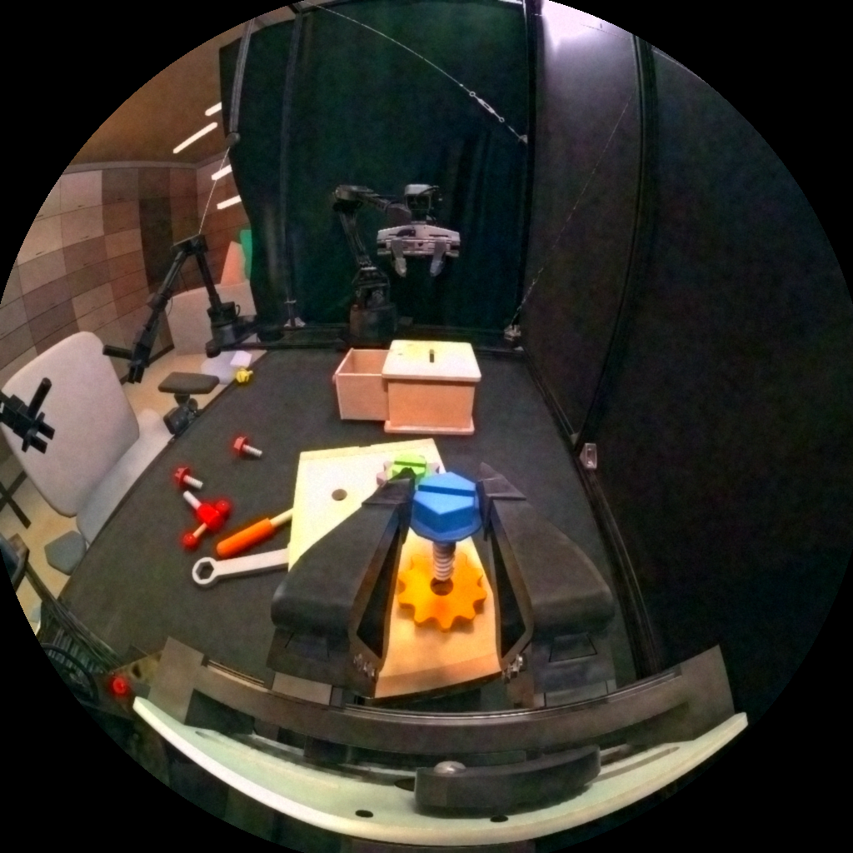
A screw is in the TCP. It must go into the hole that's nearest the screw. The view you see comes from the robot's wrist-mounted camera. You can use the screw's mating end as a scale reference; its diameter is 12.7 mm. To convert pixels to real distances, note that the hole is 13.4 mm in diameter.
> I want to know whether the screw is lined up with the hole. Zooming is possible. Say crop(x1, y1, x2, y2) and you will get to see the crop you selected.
crop(400, 510, 510, 620)
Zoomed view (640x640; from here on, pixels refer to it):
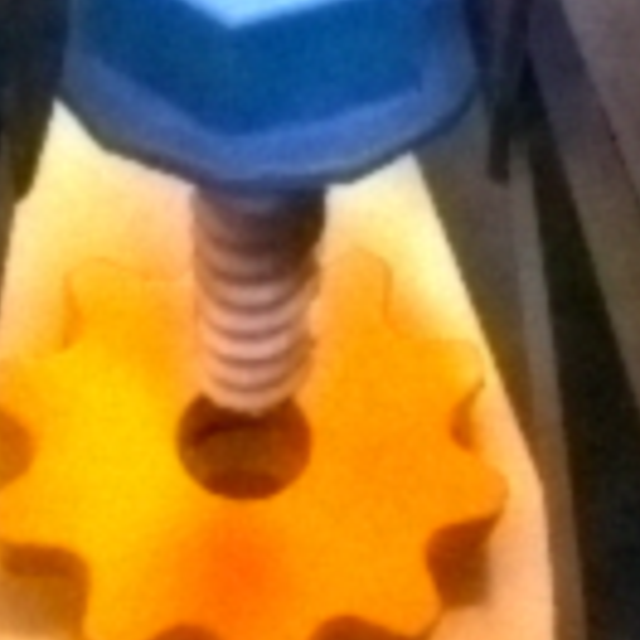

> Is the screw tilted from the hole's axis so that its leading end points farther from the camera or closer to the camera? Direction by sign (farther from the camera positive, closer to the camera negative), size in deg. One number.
-7

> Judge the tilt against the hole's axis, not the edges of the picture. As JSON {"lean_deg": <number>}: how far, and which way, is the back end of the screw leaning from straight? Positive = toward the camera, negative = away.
{"lean_deg": -7}

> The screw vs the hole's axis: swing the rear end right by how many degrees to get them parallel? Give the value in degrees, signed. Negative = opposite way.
5

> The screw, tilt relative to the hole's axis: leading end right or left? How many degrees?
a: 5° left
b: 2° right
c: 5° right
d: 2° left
c

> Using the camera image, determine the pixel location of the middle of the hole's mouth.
(244, 440)

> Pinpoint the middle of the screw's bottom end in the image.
(253, 366)

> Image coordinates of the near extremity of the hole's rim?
(233, 499)

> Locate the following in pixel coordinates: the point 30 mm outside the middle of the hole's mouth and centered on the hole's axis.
(269, 299)

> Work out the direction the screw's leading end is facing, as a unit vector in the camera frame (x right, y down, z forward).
[0.02, 0.88, 0.47]

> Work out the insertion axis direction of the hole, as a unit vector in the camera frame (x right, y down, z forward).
[-0.03, 0.81, 0.58]

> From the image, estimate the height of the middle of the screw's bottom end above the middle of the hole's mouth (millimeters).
16.7 mm

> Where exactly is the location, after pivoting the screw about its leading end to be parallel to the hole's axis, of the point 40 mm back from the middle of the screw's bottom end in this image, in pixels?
(294, 127)

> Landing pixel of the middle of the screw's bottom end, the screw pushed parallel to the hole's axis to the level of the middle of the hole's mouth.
(240, 439)

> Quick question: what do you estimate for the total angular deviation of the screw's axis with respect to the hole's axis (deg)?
8°
